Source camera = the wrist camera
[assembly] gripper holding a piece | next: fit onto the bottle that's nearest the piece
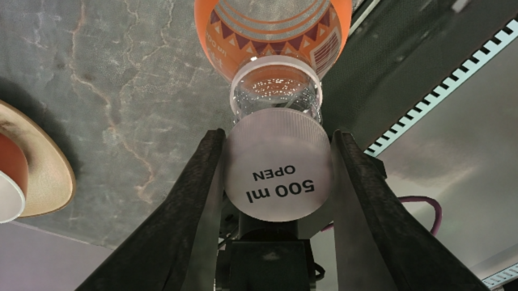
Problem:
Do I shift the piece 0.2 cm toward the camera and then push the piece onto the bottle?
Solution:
Not yet. Swing the piece's back end 11 degrees away from the camera, pivoting on its leading end. Then make that move, and guide it straight on.
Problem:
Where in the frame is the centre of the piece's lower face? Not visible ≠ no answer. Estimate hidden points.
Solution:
(277, 152)
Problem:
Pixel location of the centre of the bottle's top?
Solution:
(276, 128)
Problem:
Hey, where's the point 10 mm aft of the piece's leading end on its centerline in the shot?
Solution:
(277, 174)
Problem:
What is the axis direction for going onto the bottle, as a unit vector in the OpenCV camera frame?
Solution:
[0.00, -0.72, 0.70]
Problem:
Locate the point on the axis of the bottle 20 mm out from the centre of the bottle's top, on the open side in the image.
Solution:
(278, 180)
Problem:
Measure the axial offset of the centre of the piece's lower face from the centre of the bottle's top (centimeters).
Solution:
0.8 cm
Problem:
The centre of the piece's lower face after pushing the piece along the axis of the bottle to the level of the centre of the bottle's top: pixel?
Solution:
(276, 132)
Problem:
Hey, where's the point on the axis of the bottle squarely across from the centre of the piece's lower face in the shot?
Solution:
(277, 148)
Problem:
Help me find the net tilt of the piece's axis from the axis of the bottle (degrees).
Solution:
11 degrees
